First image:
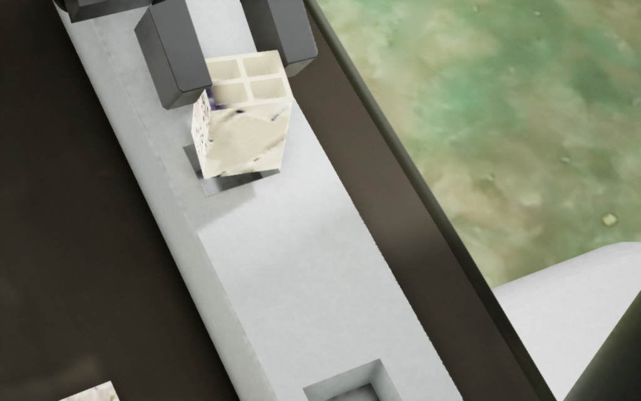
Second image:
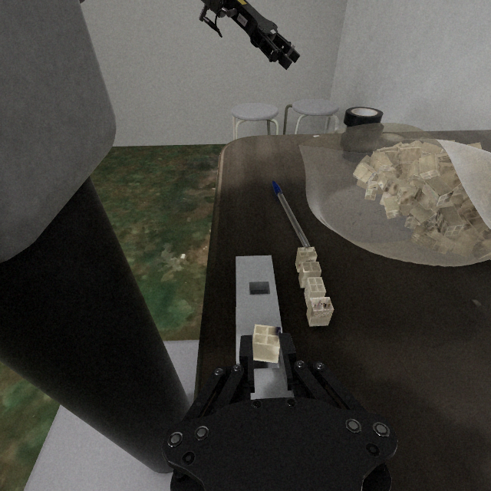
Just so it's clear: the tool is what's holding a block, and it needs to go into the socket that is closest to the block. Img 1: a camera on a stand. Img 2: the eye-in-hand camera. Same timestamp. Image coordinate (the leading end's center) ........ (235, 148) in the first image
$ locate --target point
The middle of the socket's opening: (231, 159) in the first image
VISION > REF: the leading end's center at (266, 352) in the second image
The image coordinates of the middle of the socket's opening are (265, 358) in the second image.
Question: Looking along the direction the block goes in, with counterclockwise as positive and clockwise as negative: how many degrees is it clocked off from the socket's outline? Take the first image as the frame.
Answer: -10°

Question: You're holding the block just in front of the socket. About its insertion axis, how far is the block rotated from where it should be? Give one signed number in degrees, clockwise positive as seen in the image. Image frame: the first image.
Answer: +10°

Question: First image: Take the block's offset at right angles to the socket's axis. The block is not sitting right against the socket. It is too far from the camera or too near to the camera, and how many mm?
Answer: Too near to the camera, by 1.4 mm.

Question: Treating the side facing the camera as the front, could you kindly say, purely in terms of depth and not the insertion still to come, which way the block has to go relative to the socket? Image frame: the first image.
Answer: Toward the back

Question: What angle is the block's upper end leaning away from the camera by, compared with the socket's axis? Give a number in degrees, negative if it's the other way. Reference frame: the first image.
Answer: 1

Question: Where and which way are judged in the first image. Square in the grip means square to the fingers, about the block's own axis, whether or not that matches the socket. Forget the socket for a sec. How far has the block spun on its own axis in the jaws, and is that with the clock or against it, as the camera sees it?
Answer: 9 degrees with the clock

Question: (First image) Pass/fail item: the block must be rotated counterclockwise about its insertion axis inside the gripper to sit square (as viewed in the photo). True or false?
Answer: True

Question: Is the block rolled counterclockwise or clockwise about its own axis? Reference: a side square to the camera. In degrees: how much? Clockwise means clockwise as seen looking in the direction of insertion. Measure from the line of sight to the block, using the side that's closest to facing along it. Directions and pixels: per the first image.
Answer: Counterclockwise, 20°

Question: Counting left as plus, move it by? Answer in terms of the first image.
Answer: 0.7 mm

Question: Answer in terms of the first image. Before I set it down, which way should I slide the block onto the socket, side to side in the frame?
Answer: Left

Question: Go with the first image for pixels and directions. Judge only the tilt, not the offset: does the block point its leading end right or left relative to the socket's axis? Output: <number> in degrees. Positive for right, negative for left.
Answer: 0
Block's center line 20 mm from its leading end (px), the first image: (243, 91)
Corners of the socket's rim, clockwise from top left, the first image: (182, 147), (254, 125), (280, 172), (206, 196)
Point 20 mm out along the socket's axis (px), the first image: (238, 106)
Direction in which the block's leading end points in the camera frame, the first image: [-0.14, 0.56, 0.82]
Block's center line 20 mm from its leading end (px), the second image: (266, 338)
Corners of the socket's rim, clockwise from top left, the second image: (252, 349), (277, 348), (279, 367), (253, 368)
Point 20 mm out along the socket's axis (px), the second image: (266, 344)
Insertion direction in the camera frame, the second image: [0.01, 0.74, 0.67]
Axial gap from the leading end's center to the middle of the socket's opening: 6.4 mm
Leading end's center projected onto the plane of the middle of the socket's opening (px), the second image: (265, 356)
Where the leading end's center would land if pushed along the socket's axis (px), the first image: (233, 165)
